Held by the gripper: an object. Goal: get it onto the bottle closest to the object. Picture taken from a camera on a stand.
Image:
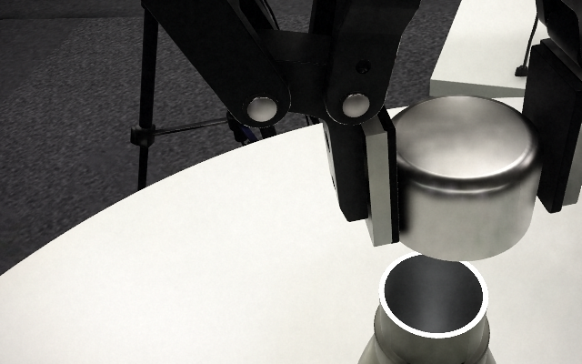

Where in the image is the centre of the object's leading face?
(453, 209)

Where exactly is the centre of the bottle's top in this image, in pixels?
(432, 291)

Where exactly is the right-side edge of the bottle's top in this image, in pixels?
(489, 297)

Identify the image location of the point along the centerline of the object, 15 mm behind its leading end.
(456, 168)

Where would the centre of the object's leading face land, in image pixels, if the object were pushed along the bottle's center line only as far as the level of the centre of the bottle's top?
(448, 274)

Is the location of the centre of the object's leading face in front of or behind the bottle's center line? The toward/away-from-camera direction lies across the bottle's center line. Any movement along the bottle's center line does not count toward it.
behind

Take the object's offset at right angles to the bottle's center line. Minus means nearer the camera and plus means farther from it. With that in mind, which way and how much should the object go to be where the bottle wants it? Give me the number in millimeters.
-6.9 mm

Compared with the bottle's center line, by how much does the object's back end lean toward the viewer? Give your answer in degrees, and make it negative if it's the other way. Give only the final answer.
0

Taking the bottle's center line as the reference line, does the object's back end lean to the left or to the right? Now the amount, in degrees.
1° left
